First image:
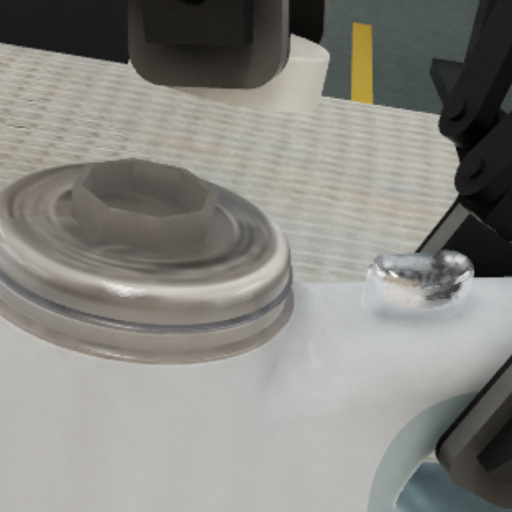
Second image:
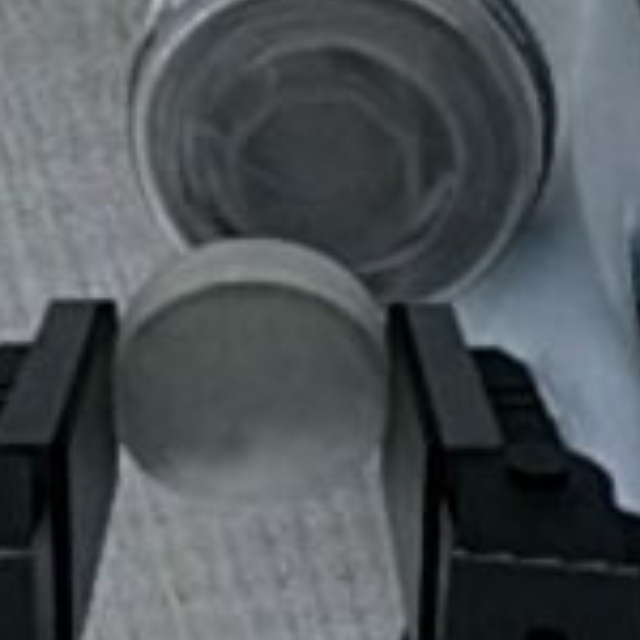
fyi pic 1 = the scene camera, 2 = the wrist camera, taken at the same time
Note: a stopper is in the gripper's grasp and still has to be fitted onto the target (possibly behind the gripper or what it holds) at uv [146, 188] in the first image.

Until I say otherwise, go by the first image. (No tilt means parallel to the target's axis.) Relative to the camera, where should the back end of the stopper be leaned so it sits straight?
Toward the camera
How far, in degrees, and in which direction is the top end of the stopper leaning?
3° to the right
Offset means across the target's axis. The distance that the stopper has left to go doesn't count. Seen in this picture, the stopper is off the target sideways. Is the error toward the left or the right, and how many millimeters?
Toward the right, 10 mm
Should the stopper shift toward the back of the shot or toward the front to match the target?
Toward the back
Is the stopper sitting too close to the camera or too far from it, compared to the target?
Too close
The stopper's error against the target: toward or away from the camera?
Toward
